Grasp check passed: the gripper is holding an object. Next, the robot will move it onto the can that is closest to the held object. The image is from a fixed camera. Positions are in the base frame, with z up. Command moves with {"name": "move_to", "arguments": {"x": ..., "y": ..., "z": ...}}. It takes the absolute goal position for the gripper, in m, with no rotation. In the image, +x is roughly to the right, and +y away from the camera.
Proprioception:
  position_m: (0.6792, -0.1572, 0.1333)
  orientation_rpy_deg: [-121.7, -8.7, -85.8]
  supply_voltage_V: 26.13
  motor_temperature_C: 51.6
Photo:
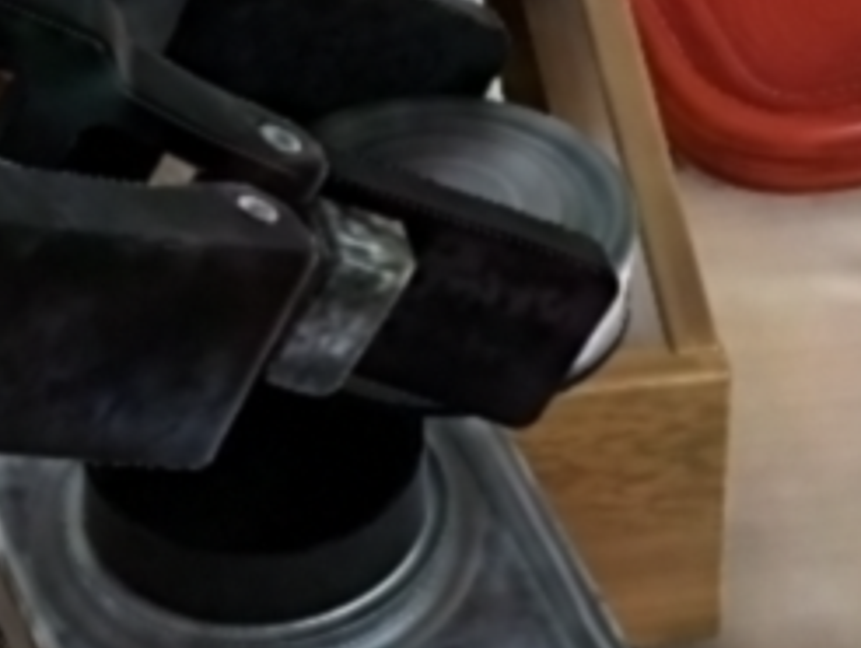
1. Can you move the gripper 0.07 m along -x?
{"name": "move_to", "arguments": {"x": 0.6092, "y": -0.1572, "z": 0.1333}}
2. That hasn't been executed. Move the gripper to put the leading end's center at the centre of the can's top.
{"name": "move_to", "arguments": {"x": 0.6564, "y": -0.1693, "z": 0.1272}}
